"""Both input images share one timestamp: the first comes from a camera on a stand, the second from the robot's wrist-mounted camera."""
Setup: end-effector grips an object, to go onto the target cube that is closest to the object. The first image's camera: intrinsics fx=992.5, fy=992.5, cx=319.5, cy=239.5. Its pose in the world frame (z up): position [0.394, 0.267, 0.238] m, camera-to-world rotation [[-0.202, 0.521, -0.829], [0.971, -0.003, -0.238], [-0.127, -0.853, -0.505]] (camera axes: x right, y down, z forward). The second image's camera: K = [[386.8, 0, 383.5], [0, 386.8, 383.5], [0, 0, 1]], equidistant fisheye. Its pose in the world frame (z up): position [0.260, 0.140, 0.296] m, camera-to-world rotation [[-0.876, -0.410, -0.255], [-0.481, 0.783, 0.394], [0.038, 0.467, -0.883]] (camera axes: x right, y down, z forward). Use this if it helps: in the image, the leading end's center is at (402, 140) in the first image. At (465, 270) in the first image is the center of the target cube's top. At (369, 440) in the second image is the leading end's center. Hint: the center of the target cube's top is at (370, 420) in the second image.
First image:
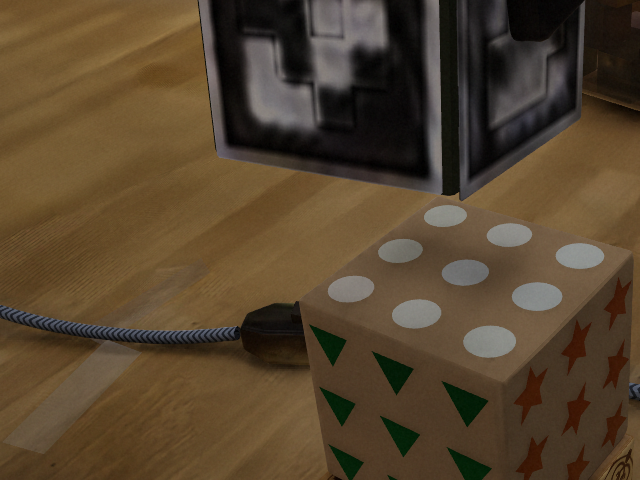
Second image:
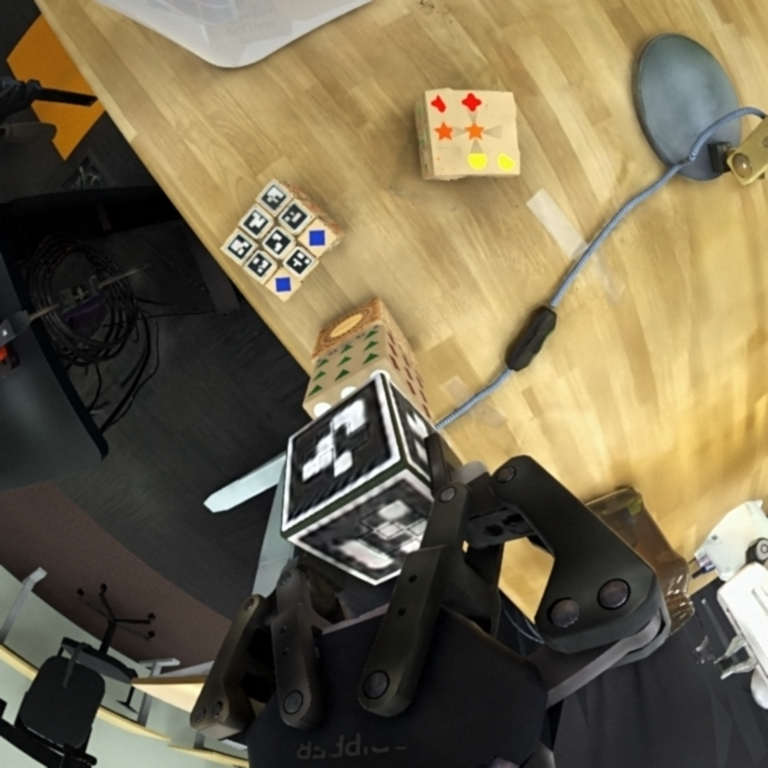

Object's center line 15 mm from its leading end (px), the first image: (399, 68)
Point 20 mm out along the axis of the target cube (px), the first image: (460, 193)
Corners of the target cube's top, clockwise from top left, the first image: (297, 294), (436, 192), (634, 246), (504, 375)
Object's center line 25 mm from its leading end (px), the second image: (375, 479)
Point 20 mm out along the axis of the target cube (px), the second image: (370, 441)
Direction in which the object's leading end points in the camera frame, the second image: [-0.13, -0.54, 0.83]
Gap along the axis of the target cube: 36 mm
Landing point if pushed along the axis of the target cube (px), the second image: (368, 401)
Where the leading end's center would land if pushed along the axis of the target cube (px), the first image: (416, 285)
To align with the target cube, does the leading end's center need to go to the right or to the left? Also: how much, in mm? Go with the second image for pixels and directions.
1 mm right
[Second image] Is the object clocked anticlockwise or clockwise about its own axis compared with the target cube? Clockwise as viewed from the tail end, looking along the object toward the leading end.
Anticlockwise
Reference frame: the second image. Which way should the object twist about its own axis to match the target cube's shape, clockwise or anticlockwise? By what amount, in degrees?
6° clockwise
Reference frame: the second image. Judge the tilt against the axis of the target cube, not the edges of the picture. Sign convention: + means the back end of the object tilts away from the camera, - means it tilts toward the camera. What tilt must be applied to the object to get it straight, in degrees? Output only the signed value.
-5
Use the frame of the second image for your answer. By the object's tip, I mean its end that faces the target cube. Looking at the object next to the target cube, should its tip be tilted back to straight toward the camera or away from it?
Its tip should be tilted back away from the camera.
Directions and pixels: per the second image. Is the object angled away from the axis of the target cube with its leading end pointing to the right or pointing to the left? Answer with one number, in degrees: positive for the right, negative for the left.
-5
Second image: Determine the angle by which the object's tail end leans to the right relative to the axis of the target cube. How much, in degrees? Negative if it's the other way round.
5
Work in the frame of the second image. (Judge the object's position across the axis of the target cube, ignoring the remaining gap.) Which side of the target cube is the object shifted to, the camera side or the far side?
The camera side, 12 mm.
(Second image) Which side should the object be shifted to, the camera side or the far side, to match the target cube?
The far side, 12 mm.
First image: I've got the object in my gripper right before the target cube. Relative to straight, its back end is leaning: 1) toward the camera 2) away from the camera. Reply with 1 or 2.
2
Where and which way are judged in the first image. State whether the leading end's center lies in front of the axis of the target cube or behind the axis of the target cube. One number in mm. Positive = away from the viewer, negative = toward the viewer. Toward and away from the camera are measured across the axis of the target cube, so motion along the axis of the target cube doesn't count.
-5
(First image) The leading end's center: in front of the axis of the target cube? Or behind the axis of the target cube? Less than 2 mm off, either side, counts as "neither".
In front
